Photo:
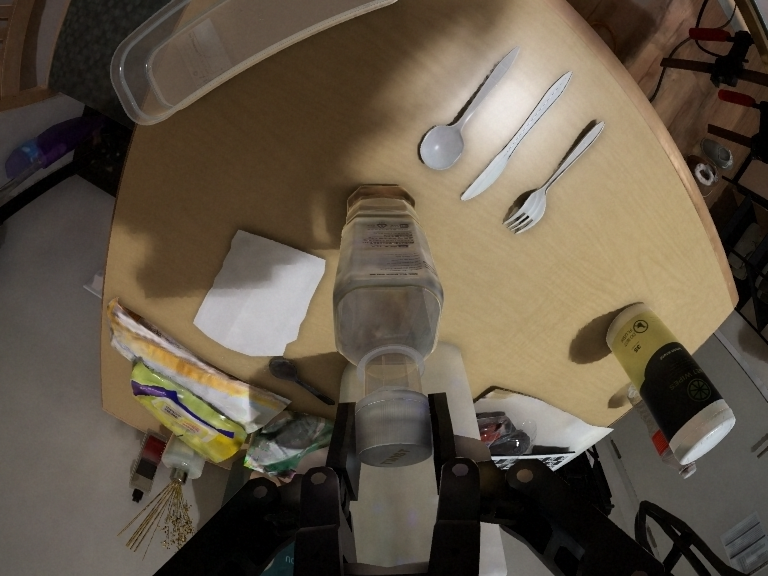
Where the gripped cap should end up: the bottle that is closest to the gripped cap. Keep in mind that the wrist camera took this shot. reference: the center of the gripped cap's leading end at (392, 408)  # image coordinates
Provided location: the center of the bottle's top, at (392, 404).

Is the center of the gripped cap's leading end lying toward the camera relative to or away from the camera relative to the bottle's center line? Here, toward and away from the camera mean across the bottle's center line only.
toward

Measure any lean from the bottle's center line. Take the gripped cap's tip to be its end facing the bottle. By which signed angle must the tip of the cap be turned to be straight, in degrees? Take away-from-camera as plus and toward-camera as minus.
+10°

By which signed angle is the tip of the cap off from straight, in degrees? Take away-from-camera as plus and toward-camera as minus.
-10°

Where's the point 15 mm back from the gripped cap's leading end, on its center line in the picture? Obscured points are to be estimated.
(394, 441)

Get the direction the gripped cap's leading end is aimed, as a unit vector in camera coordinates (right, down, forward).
[-0.04, -0.69, 0.73]

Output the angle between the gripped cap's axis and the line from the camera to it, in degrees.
63°

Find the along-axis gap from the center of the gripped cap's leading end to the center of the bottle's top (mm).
4.7 mm

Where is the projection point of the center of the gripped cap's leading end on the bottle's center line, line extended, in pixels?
(393, 413)

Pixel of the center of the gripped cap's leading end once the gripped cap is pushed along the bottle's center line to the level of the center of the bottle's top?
(392, 399)
